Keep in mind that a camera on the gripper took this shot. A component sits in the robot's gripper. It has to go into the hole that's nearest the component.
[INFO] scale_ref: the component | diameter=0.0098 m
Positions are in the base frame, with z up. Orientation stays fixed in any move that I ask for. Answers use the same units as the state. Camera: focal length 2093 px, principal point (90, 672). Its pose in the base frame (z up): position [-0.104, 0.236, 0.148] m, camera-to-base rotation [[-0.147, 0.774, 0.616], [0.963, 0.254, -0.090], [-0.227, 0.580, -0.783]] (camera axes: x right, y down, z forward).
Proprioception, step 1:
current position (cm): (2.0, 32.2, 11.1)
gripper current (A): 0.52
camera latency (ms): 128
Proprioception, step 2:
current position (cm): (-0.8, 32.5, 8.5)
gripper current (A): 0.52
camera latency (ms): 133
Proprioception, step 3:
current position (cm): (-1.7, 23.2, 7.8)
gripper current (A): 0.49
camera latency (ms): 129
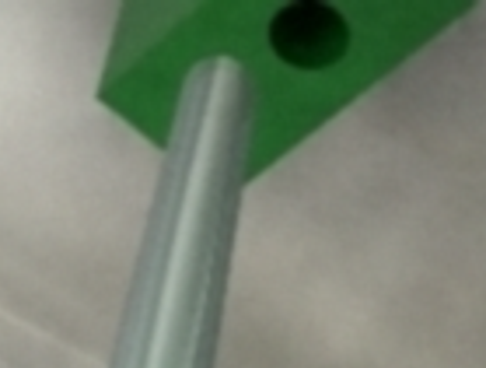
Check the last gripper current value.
0.49 A

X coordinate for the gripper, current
-1.7

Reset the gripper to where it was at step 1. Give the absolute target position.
(2.0, 32.2, 11.1)

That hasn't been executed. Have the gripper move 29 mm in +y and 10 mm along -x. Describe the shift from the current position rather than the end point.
(-1.0, 2.9, 0.0)

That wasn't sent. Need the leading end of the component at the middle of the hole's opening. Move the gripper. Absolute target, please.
(-1.9, 24.0, 5.7)
